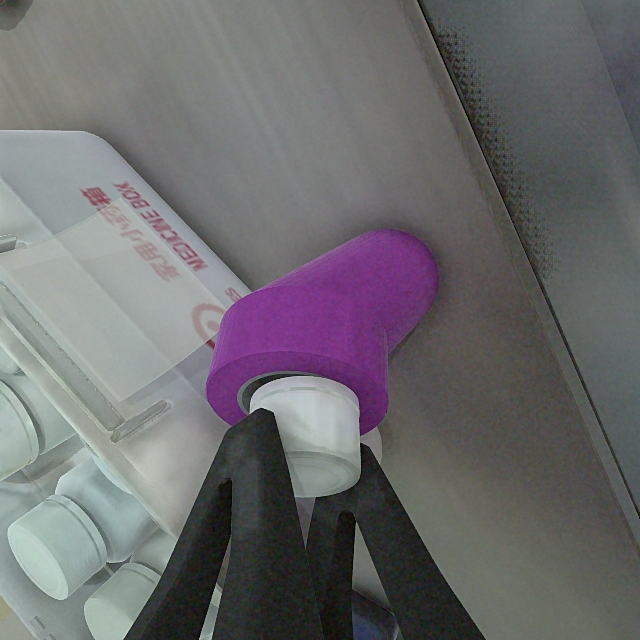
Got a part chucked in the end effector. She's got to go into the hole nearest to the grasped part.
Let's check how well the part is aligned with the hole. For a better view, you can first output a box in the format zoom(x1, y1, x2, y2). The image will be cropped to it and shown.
zoom(140, 340, 380, 580)
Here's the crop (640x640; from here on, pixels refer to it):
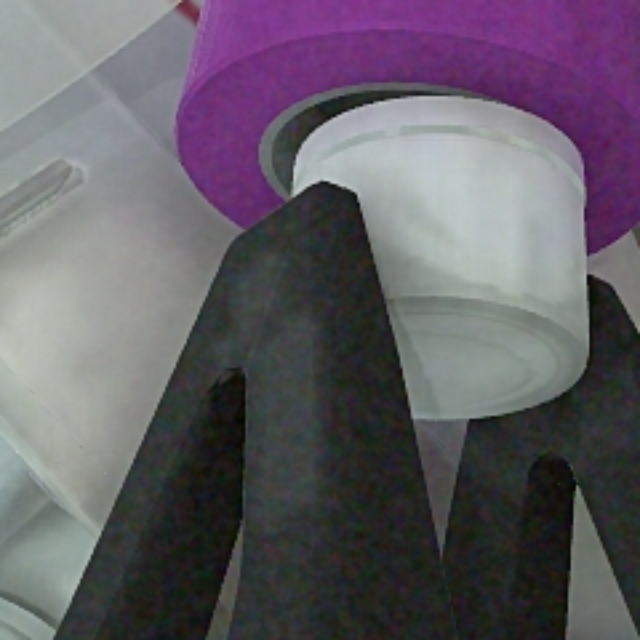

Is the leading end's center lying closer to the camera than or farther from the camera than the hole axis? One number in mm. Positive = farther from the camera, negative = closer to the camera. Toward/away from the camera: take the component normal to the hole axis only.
-2

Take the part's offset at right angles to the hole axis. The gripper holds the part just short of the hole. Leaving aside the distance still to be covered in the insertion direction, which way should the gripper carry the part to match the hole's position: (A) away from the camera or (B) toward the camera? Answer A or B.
A

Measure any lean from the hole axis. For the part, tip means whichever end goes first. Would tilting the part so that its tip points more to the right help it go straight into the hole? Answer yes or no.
yes

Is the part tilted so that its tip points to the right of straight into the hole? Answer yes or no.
no

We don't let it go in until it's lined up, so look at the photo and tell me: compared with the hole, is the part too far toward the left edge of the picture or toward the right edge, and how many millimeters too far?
Toward the right edge, 2 mm

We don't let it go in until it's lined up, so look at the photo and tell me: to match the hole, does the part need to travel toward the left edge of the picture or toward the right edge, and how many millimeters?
Toward the left edge, 2 mm

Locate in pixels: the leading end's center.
[439, 175]

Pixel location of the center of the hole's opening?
[417, 172]

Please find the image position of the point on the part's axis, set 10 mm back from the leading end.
[437, 277]

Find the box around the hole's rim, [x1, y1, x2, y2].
[271, 90, 564, 242]

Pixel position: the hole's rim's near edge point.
[424, 90]

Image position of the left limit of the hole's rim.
[270, 158]

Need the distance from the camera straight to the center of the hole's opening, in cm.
13.1 cm

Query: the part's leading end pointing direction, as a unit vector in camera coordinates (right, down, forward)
[0.00, -0.77, 0.64]

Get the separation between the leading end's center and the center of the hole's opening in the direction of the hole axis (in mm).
1

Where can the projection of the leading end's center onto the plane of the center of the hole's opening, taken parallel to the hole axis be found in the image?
[440, 162]

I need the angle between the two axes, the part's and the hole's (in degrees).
3.5
